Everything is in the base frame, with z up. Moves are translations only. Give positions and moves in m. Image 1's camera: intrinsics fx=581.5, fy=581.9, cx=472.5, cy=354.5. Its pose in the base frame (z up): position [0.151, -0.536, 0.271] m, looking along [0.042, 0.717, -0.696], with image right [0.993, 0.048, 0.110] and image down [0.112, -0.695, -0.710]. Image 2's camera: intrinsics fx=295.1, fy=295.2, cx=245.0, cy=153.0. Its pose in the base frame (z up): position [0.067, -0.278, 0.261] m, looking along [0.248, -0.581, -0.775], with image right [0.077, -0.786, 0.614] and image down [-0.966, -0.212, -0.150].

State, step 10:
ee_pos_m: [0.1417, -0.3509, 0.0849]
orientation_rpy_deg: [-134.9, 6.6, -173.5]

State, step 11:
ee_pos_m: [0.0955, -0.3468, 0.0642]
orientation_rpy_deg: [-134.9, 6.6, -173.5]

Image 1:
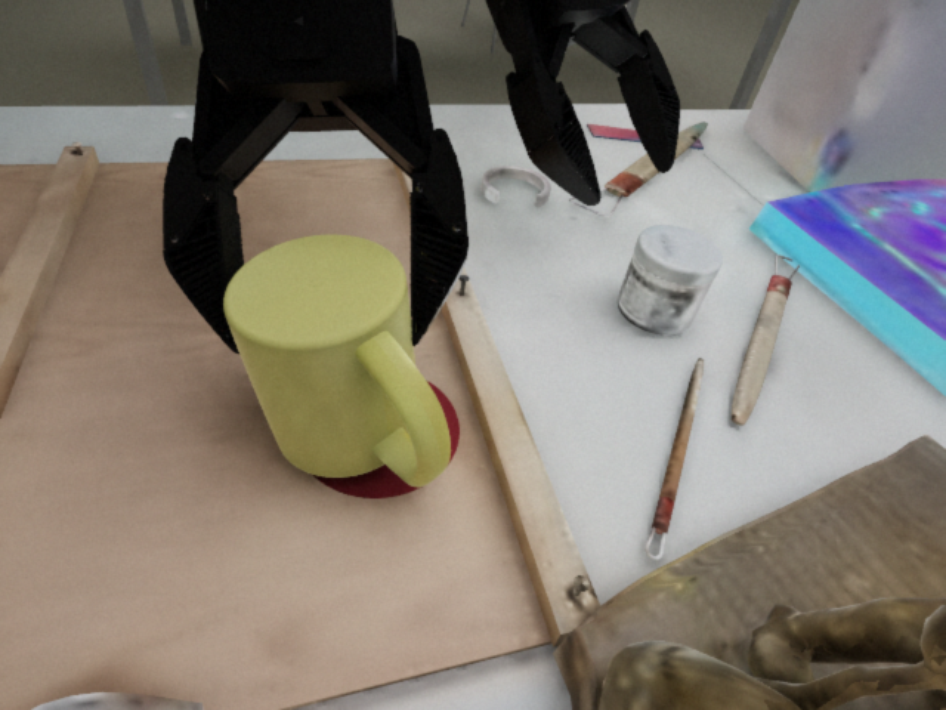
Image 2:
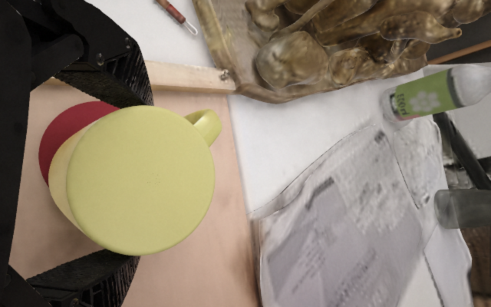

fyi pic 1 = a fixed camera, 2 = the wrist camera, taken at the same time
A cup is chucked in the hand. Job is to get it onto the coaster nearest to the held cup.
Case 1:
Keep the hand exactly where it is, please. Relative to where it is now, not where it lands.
[0.0000, 0.0000, 0.0000]
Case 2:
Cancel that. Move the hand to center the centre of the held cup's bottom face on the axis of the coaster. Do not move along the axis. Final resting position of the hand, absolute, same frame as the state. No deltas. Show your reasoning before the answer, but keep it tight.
Now at [0.0955, -0.3468, 0.0642]
Move by [0.0167, 0.0019, 0.0000]
x: 0.0955 + 0.0167 = 0.1122
y: -0.3468 + 0.0019 = -0.3449
z: 0.0642 + 0.0000 = 0.0642
Answer: [0.1122, -0.3449, 0.0642]
